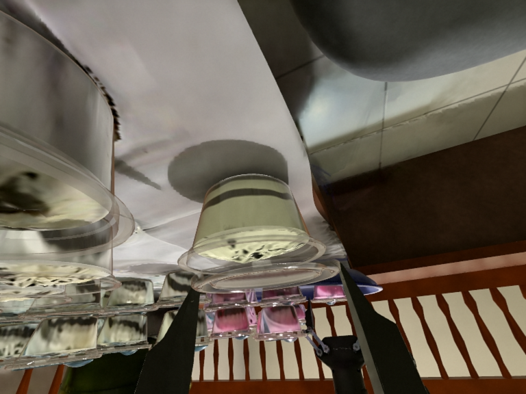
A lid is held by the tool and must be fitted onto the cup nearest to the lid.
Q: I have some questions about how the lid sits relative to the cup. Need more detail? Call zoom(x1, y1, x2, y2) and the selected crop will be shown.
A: zoom(150, 80, 440, 370)
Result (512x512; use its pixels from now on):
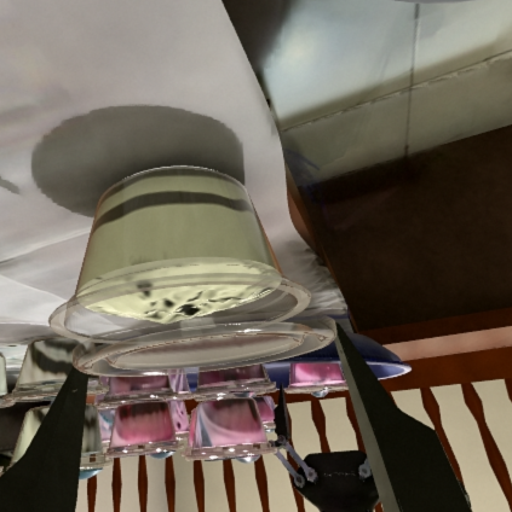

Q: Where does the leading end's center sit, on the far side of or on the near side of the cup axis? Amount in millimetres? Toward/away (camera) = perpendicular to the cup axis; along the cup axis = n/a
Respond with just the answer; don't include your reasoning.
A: 5.5 mm to the far side

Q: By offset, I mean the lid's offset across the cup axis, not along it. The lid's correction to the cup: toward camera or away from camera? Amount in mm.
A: Toward camera, 5.5 mm.

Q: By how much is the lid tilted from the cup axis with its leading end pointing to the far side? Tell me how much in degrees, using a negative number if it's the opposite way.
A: 1

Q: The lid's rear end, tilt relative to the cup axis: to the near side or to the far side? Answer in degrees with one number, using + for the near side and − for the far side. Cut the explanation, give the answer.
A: 1

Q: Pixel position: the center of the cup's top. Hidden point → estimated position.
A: [183, 320]

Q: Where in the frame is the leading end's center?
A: [205, 344]

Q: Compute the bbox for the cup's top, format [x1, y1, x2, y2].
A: [47, 280, 312, 344]

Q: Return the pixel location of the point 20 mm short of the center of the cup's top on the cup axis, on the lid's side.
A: [189, 390]

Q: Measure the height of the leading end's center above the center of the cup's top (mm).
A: 6.9

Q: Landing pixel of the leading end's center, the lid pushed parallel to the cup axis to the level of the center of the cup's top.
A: [203, 321]
